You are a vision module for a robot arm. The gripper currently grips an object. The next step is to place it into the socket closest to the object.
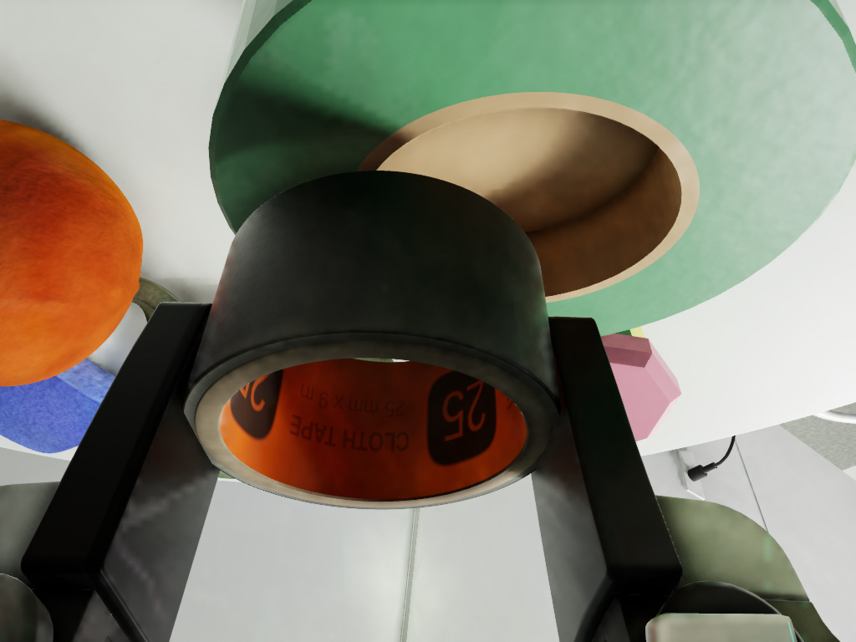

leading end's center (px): (385, 291)
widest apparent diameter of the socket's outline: 322 px
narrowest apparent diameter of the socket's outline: 191 px
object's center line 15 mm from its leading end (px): (381, 374)
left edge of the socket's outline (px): (361, 225)
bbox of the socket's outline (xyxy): [360, 107, 681, 299]
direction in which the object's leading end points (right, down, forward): [0.00, -0.78, 0.62]
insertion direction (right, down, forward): [0.02, -0.89, 0.46]
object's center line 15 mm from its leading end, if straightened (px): (379, 384)
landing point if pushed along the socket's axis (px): (389, 237)
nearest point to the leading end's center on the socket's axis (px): (518, 281)
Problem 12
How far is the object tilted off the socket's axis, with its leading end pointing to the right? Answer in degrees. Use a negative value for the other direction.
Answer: -2
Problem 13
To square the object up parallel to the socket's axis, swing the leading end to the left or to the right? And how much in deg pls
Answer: right, 2°
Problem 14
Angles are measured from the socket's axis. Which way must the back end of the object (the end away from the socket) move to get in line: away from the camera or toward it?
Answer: Away from the camera
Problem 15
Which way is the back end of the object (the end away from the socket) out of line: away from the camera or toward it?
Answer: Toward it
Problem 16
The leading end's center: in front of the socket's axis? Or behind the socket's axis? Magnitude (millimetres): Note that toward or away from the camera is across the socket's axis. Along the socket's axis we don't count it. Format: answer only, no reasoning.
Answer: behind, 3.3 mm
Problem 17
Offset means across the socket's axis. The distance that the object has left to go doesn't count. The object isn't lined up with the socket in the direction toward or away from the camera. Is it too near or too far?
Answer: Too far
